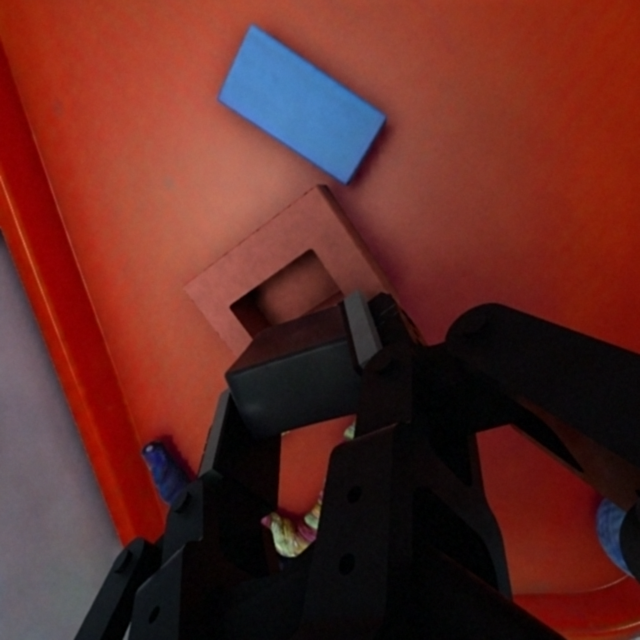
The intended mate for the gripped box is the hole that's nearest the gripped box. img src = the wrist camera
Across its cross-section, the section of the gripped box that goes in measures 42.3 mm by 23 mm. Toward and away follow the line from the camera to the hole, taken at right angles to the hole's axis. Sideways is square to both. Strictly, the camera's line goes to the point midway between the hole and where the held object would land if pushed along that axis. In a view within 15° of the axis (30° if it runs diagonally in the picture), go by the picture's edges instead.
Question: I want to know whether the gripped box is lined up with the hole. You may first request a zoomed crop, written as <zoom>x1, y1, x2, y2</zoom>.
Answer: <zoom>90, 220, 440, 570</zoom>
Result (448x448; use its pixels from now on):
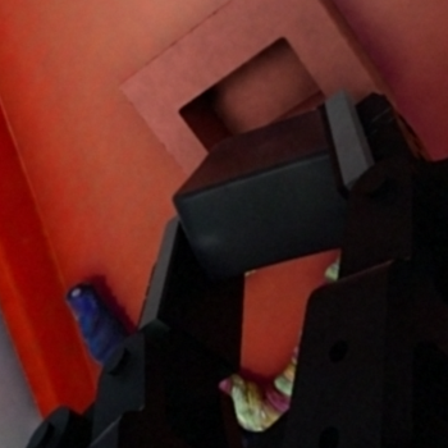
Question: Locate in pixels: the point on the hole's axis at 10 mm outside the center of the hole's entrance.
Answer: (243, 113)
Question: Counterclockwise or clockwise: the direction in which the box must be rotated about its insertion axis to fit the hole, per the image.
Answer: counterclockwise
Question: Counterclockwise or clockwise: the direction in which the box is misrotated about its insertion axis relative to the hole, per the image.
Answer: clockwise
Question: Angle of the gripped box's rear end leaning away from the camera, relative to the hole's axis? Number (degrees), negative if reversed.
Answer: -2
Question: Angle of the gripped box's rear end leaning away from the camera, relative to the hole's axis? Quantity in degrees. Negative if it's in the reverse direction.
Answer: -2
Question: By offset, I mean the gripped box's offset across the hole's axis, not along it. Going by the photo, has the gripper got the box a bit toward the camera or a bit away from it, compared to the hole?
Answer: A bit away from the camera, 0.9 mm.
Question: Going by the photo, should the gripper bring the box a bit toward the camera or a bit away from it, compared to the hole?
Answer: A bit toward the camera, 0.9 mm.
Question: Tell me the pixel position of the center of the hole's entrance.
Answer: (250, 105)
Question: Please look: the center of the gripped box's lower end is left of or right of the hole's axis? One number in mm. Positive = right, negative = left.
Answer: 19.5
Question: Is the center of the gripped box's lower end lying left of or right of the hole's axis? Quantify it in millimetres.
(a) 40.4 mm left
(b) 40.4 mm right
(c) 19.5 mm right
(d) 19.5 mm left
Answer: c
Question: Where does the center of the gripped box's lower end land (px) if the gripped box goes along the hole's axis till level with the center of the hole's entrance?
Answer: (302, 138)
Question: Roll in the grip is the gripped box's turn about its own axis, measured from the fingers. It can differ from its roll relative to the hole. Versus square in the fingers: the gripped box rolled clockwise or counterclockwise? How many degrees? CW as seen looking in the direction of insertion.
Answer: clockwise, 19°
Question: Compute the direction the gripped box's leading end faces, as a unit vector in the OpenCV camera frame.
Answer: [0.13, -0.27, 0.95]
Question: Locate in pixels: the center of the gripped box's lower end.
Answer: (296, 154)
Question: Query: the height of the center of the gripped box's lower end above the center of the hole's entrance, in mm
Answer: 14.9 mm
